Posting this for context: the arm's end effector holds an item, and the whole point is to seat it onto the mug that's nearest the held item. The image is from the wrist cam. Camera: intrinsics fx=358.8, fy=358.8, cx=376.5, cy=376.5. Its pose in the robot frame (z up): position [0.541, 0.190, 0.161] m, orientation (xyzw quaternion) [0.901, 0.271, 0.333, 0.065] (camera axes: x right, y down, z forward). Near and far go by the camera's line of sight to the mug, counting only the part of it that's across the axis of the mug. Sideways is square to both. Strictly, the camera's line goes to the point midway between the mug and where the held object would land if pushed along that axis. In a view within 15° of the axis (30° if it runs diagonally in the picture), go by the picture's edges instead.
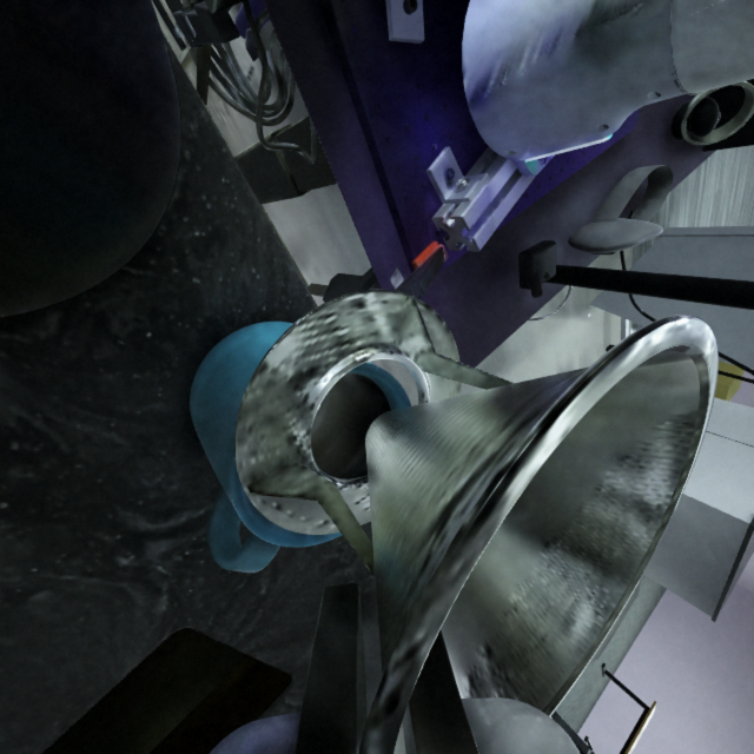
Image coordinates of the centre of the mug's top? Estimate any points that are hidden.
(337,459)

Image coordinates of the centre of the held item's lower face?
(368,420)

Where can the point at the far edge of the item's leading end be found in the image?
(423,473)

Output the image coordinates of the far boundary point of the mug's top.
(388,498)

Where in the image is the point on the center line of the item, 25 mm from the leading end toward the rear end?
(410,451)

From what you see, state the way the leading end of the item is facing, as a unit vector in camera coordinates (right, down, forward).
[-0.57, -0.32, 0.76]

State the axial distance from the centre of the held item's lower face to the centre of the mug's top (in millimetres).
8.5

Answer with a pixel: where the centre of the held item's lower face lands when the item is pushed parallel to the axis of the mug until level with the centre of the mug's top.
(356,411)

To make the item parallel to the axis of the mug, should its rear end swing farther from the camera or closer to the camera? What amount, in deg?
1° closer

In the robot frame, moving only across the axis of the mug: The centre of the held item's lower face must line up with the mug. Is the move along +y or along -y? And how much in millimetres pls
20.3 mm -y

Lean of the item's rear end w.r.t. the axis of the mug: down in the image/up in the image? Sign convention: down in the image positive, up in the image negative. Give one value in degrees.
+1

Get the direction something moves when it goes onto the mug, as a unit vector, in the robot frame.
[0.00, 0.00, -1.00]

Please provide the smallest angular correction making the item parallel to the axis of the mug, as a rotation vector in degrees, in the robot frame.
[-1, -1, 0]

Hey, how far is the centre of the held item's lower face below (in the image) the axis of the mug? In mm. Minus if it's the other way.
-19.1

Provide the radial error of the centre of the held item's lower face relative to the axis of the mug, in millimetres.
20.8
